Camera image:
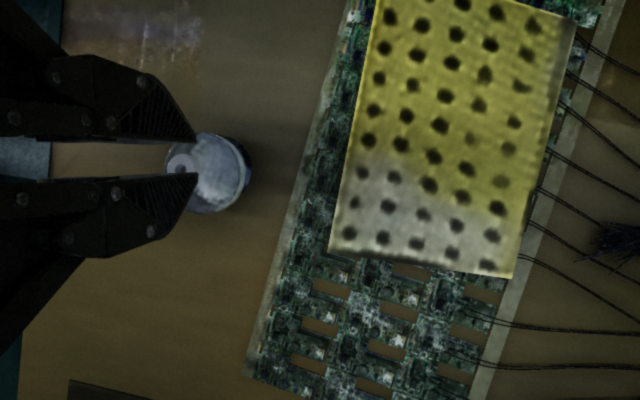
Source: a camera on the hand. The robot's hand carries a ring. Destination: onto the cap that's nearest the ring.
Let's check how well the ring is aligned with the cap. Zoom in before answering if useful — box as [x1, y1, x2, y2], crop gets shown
[130, 100, 340, 310]
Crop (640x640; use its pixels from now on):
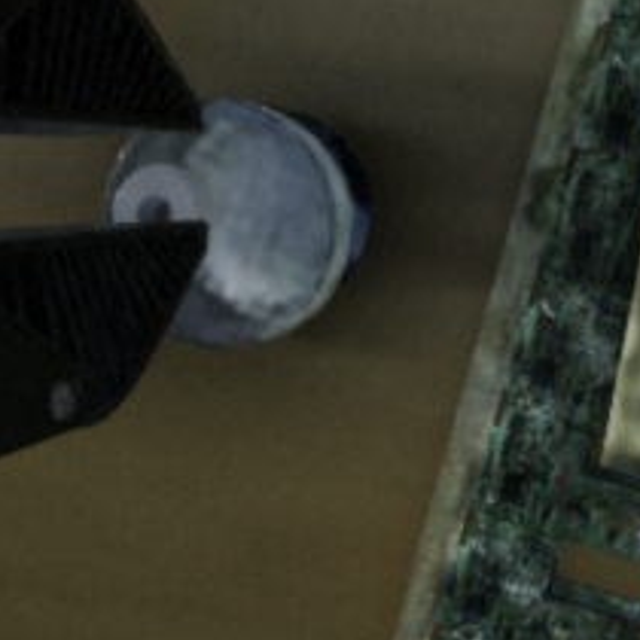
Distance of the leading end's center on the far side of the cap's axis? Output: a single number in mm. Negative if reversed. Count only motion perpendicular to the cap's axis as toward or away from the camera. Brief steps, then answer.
Leading end at (171, 217), cap at (215, 224)
Gap along the axis ≈ 31.5 mm
Pushed straight on, it lands at (253, 218)
Its miss has a component of 38.7 px nearer to the camera
Scale that way ≈ 5.13 px/mm
Offset = 38.7 / 5.13 = 7.5 mm
Answer: -7.5
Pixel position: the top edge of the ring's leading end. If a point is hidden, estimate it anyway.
(173, 166)
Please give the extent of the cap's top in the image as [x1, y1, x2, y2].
[99, 99, 334, 348]
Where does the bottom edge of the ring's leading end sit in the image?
(169, 267)
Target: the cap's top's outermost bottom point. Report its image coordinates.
(215, 349)
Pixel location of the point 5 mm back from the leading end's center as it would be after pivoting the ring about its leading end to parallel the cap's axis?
(155, 216)
